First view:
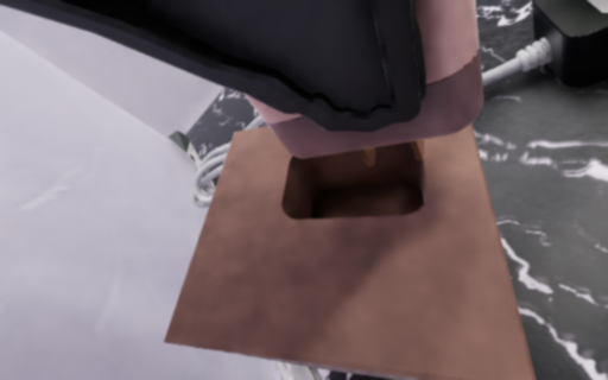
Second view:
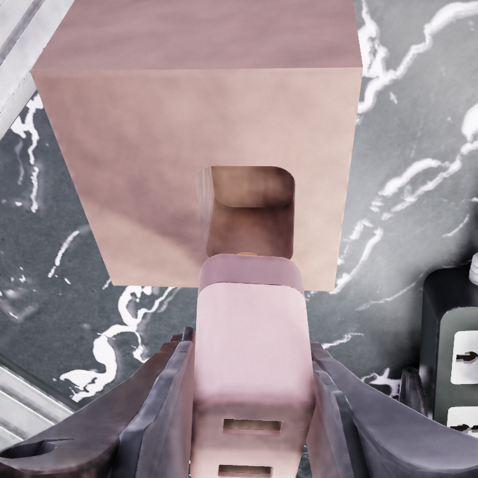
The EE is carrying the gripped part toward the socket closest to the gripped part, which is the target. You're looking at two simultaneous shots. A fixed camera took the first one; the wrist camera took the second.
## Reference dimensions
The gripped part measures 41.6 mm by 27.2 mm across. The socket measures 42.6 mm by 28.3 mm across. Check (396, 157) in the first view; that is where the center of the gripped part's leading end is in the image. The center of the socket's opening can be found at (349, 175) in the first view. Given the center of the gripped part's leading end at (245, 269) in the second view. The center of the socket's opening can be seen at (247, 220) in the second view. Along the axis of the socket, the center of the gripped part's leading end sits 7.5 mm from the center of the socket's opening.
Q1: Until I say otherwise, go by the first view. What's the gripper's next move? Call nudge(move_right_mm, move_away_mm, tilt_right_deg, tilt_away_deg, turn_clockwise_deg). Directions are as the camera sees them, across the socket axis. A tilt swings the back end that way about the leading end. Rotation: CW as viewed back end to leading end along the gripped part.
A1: nudge(-13.8, 3.5, 9, -7, -7)
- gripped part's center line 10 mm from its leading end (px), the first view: (384, 130)
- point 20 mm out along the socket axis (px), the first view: (332, 130)
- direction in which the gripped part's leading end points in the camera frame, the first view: [0.49, 0.58, 0.66]
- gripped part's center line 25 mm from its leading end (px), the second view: (246, 329)
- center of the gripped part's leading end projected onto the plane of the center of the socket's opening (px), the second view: (246, 250)
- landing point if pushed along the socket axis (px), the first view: (398, 173)
